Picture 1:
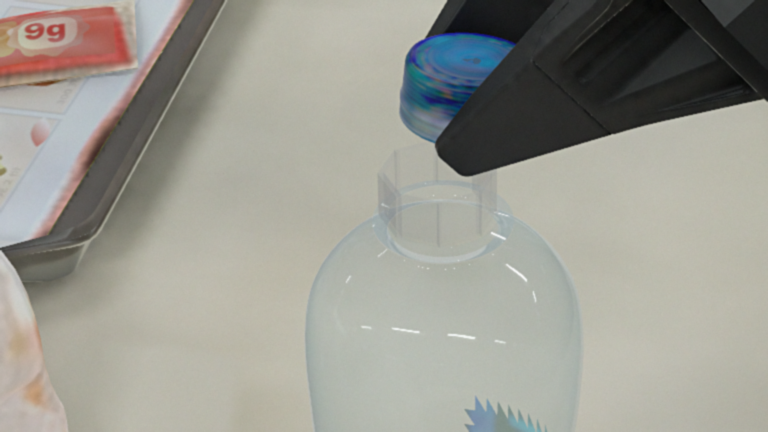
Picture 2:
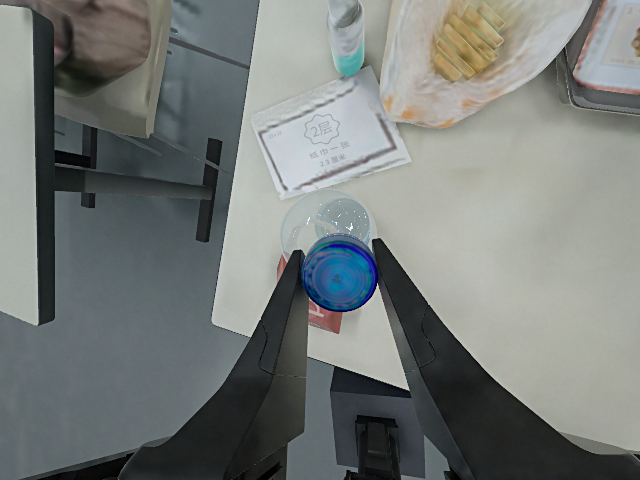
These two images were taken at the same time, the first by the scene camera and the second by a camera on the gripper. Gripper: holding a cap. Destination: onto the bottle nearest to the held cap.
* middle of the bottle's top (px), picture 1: [437, 171]
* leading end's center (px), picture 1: [467, 118]
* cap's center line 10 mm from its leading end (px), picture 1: [471, 80]
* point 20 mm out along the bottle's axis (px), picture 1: [436, 97]
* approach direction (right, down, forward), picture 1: [0.02, 0.82, 0.57]
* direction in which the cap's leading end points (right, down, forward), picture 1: [-0.07, 0.86, 0.50]
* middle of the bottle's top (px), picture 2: [312, 247]
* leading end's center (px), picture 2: [339, 265]
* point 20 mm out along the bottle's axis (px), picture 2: [300, 256]
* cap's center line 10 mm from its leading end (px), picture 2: [339, 274]
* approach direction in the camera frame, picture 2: [0.20, -0.15, 0.97]
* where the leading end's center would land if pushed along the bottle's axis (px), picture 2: [340, 263]
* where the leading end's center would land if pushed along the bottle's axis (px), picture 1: [467, 136]
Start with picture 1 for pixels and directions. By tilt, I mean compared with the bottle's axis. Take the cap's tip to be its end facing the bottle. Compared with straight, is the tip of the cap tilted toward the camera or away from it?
The tip is tilted 5° toward the camera.
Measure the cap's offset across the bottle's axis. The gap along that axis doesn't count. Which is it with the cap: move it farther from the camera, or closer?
Move it closer to the camera, 14.9 mm.
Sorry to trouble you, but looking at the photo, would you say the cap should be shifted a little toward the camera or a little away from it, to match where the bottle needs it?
toward
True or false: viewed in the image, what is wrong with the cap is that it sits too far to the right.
True
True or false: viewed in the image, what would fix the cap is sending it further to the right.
False
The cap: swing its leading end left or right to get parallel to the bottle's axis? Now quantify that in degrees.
5° right
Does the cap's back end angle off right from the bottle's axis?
yes
